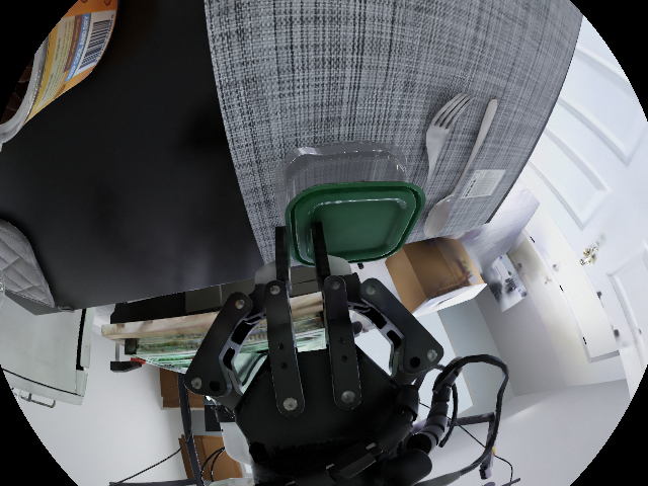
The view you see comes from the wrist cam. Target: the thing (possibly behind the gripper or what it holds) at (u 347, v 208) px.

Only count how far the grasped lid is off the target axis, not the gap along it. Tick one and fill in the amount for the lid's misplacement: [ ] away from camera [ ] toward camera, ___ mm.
Away from camera, 6.7 mm

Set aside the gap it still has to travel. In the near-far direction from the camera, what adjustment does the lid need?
Move it nearer the camera.

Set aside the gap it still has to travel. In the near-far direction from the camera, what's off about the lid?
It's too far from the camera.

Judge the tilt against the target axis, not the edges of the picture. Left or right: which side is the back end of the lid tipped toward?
Left
